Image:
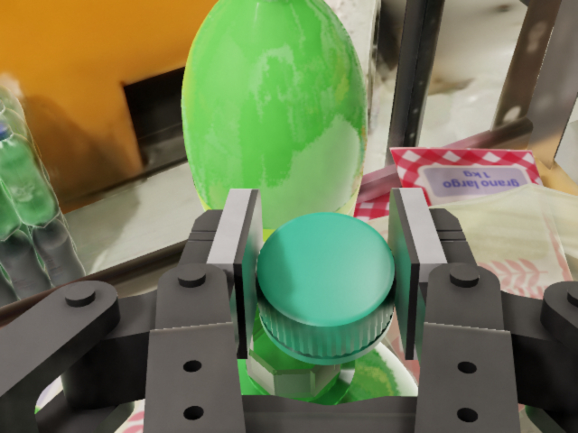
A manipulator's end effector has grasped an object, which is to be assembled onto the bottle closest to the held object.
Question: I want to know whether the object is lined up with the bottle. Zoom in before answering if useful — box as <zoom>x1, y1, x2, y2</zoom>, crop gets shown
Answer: <zoom>180, 173, 440, 433</zoom>
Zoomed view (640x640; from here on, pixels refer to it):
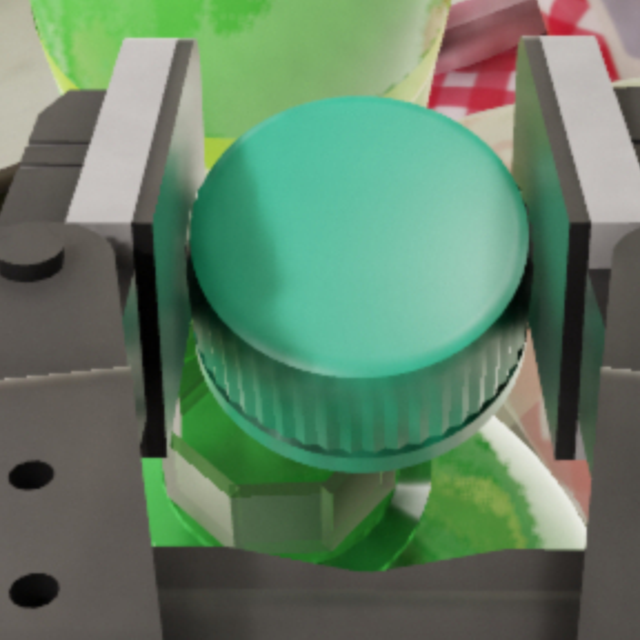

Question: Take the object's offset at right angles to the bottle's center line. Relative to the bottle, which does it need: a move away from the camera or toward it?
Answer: away

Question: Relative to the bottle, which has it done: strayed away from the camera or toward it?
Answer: toward

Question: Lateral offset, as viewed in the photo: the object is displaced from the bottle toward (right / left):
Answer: Right

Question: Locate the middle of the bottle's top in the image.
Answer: (276, 388)

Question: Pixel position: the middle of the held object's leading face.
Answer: (359, 320)

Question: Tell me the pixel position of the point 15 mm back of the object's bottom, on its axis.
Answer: (358, 232)

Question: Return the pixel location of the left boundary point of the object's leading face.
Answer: (194, 323)

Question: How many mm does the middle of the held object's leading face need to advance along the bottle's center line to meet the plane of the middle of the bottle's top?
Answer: 15 mm

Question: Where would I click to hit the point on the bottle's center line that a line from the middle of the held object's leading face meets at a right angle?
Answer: (272, 304)

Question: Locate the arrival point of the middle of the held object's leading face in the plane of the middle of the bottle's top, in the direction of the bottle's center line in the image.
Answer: (357, 404)
